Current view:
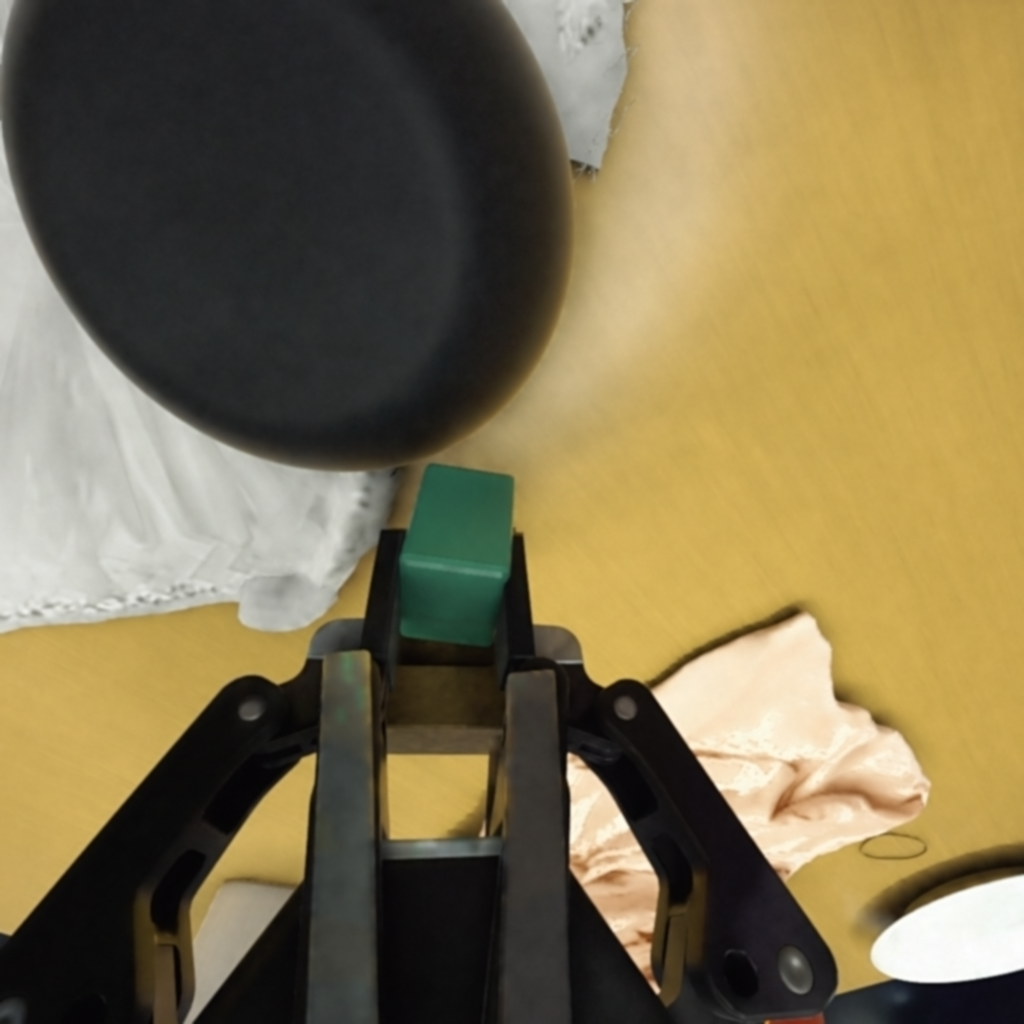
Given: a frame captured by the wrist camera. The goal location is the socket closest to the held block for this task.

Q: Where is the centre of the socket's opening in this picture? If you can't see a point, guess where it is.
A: [448, 601]
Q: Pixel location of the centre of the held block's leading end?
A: [454, 590]
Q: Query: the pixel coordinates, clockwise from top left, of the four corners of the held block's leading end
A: [423, 540], [499, 551], [491, 649], [399, 638]
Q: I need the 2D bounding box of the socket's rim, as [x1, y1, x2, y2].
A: [388, 546, 497, 667]
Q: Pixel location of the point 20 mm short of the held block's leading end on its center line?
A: [459, 551]
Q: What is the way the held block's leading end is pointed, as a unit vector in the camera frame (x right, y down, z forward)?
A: [-0.16, 0.71, 0.68]
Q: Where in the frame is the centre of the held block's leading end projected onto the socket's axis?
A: [447, 594]
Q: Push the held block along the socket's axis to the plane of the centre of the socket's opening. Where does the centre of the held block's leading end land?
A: [454, 597]
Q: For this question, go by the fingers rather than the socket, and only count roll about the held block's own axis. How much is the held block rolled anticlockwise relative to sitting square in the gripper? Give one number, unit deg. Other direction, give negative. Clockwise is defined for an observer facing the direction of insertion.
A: -6
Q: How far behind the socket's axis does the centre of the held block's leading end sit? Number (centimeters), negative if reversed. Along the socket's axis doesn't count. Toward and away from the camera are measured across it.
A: 0.14
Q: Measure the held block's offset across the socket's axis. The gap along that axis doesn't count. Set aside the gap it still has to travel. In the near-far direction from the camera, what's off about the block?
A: It's too far from the camera.
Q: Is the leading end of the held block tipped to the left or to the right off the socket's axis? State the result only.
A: left
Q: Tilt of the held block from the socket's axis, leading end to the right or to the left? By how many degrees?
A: 6° left
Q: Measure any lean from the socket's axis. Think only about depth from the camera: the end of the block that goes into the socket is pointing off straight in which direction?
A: Toward the camera
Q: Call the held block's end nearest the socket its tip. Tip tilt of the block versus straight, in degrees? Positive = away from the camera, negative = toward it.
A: -4°
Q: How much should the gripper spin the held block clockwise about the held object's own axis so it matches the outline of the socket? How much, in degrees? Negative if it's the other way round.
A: -4
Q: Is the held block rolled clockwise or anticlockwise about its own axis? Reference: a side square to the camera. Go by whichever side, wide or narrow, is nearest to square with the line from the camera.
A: clockwise
